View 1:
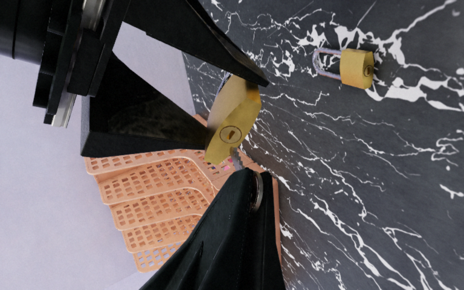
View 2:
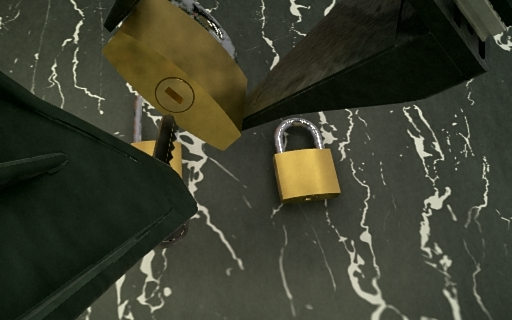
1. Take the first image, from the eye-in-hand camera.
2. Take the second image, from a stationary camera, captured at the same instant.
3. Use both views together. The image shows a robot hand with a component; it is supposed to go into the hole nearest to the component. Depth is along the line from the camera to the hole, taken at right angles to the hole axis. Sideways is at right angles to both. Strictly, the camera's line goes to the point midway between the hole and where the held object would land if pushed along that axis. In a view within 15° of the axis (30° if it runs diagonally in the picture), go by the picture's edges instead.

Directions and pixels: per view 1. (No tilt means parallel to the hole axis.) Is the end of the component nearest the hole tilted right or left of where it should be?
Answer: left

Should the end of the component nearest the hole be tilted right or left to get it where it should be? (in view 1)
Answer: right

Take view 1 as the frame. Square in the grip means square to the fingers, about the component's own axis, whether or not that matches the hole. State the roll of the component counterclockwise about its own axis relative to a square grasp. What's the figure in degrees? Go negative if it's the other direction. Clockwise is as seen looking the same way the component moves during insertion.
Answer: 12

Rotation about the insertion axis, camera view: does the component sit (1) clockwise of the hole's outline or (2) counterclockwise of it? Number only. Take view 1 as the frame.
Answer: 2

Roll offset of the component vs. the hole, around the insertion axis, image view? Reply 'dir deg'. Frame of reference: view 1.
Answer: ccw 10

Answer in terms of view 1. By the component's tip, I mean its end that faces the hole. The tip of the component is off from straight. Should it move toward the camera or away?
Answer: toward
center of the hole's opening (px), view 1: [230, 135]
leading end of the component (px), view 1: [231, 148]
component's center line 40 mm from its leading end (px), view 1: [254, 206]
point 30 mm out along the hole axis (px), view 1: [231, 175]
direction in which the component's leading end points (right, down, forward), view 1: [-0.22, -0.56, 0.80]
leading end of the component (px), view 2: [169, 116]
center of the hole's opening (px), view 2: [174, 95]
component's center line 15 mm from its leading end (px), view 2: [161, 155]
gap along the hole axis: 1.13 cm
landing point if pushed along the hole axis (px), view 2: [176, 96]
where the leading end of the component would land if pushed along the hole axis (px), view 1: [231, 134]
